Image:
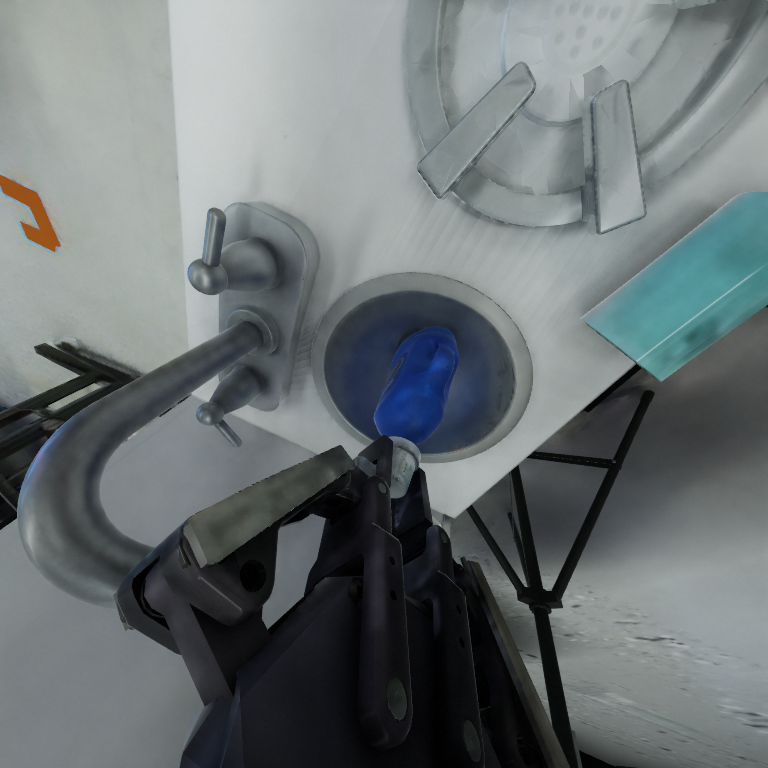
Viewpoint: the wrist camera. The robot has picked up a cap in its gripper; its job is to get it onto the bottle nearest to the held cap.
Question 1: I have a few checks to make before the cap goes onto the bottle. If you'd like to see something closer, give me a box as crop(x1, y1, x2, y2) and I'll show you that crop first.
crop(340, 400, 440, 500)
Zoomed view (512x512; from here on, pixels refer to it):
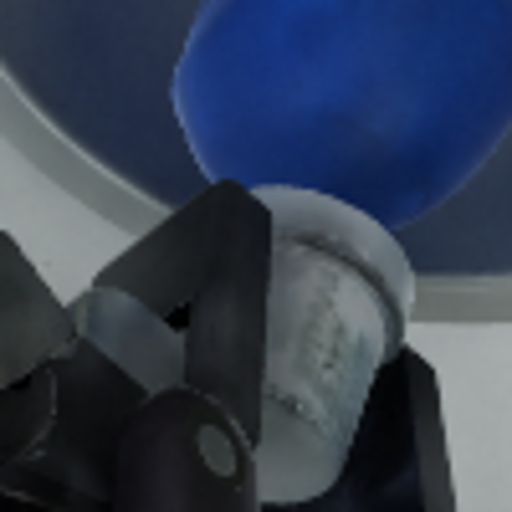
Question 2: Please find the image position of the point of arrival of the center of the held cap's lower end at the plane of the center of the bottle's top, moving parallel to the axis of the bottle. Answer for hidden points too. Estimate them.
(323, 190)
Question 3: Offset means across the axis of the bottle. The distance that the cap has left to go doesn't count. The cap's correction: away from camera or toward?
Toward the camera.
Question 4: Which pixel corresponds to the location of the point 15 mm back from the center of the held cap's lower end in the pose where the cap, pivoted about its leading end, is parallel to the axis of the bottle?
(276, 370)
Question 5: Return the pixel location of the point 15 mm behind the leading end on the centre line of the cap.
(270, 372)
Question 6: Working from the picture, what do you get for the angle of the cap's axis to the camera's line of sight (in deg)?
50°
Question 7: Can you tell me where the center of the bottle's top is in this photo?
(333, 175)
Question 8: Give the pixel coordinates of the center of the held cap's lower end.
(303, 266)
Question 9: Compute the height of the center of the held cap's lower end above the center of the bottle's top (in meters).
0.012 m
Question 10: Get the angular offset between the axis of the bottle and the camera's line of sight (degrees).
44°
